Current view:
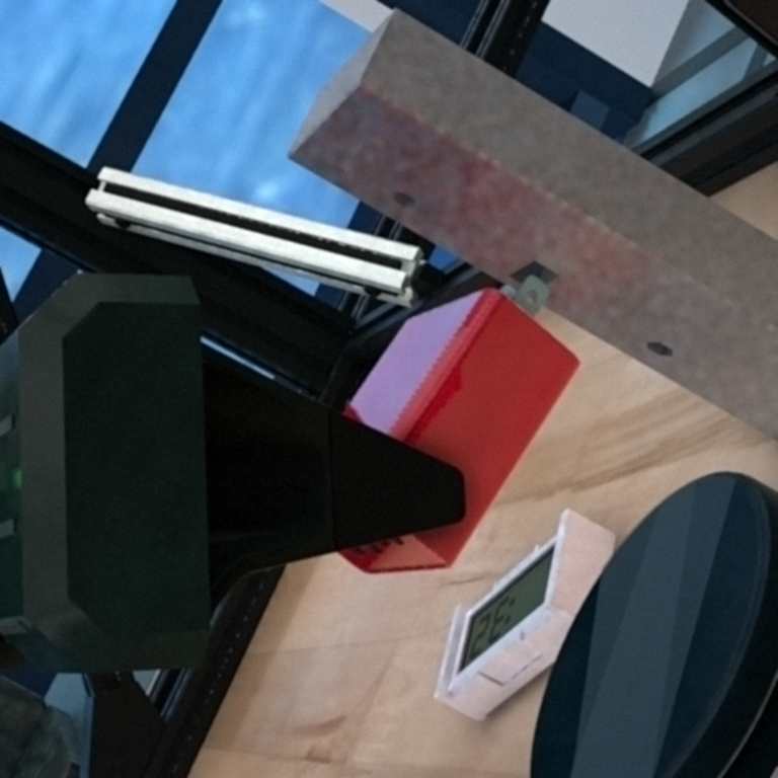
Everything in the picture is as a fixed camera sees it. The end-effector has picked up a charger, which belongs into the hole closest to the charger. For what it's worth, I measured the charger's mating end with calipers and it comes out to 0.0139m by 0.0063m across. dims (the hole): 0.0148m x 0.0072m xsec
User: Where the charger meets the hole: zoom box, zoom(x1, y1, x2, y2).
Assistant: zoom(410, 200, 680, 470)
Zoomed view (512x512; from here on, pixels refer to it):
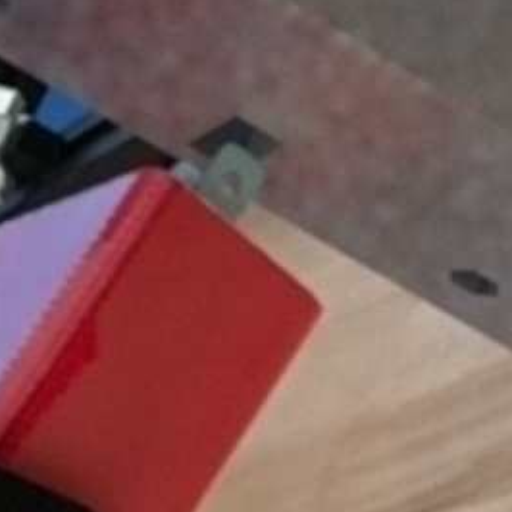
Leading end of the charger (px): x=222, y=165
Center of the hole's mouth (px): x=235, y=144
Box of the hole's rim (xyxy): [186, 115, 287, 172]
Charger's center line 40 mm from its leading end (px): x=47, y=426
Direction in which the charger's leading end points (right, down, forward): [0.53, -0.78, 0.34]
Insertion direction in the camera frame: [0.40, -0.86, 0.31]
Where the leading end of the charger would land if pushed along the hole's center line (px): x=232, y=142
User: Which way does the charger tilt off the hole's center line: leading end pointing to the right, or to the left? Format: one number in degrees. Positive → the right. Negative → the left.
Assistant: 9
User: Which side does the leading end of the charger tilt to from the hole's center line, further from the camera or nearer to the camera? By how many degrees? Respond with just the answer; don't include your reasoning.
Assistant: Further, 2°
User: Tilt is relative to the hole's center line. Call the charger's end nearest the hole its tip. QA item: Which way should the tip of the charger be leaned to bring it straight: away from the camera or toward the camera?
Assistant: The tip should be leaned 2° toward the camera.
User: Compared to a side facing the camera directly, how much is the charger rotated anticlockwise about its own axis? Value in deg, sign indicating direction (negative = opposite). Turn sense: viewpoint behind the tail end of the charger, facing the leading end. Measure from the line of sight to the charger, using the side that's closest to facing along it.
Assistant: -17
